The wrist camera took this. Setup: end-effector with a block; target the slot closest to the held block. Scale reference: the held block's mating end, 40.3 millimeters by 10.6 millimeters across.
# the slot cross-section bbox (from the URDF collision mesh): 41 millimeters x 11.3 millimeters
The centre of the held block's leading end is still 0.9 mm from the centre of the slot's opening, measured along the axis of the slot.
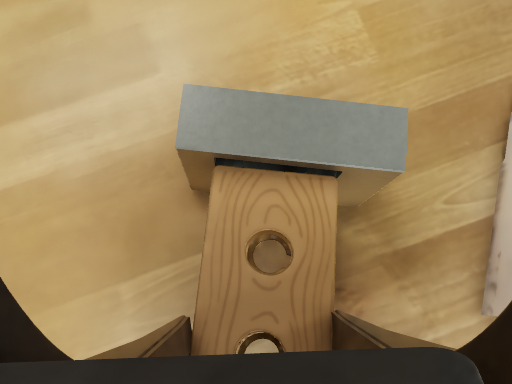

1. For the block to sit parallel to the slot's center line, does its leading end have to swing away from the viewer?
no
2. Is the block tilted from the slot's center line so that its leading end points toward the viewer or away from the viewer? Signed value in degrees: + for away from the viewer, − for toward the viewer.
7.2
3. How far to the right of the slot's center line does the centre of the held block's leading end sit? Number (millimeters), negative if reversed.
-0.6
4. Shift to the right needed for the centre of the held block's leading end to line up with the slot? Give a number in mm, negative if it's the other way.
0.6
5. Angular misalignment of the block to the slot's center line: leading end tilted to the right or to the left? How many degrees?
0.4 degrees left
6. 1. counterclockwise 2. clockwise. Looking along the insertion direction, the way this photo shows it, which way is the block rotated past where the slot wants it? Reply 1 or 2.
1
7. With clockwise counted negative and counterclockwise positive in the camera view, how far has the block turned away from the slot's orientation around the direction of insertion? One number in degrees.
+3.6°
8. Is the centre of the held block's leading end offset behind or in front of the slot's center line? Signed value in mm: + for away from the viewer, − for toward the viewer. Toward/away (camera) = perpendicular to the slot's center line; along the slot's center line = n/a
2.3
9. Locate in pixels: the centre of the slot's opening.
(277, 168)
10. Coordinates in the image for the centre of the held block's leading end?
(275, 172)
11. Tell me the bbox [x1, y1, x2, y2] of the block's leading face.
[215, 162, 335, 182]
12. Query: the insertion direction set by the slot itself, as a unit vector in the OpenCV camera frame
[0.10, -0.97, 0.20]
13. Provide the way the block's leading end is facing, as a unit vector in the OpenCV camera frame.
[0.09, -0.94, 0.33]
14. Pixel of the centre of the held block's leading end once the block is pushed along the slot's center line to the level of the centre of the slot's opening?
(275, 170)
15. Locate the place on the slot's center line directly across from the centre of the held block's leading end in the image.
(277, 171)
